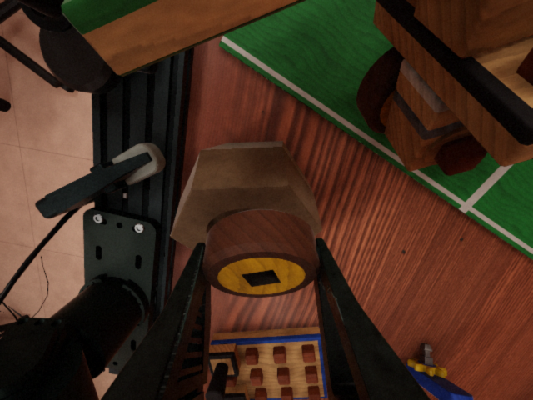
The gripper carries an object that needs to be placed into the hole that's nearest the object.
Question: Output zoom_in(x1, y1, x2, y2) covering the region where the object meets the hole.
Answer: zoom_in(90, 0, 420, 330)
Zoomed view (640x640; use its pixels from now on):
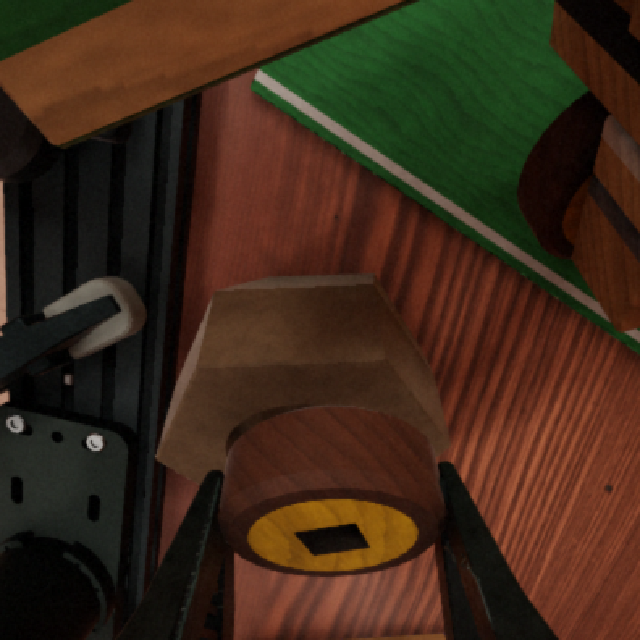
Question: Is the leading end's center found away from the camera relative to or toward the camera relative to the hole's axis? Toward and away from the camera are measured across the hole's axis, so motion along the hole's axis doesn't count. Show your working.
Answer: Leading end at [331, 463], hole at [304, 453]
Gap along the axis ≈ 24.4 mm
Pushed straight in, it lands at [329, 391]
Its miss has a component of 61.5 px toward the camera
Scale that way ≈ 1.92 px/mm
Offset = 61.5 / 1.92 = 32.0 mm
=> Toward
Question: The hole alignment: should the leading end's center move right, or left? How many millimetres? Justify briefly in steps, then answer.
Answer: Leading end at [331, 463], hole at [304, 453]
Gap along the axis ≈ 24.4 mm
Pushed straight in, it lands at [329, 391]
Its miss has a component of 25.4 px right
Scale that way ≈ 3.16 px/mm
Offset = 25.4 / 3.16 = 8.0 mm
=> Left, 8.0 mm
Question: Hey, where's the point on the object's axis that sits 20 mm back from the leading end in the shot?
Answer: [333, 539]
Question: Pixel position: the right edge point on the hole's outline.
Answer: [380, 452]
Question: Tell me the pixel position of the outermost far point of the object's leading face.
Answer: [329, 508]
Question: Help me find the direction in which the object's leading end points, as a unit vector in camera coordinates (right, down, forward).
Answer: [-0.03, -0.75, 0.66]
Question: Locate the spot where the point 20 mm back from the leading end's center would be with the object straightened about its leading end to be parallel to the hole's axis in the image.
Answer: [334, 539]
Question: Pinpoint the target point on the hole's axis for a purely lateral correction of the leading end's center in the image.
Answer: [303, 520]
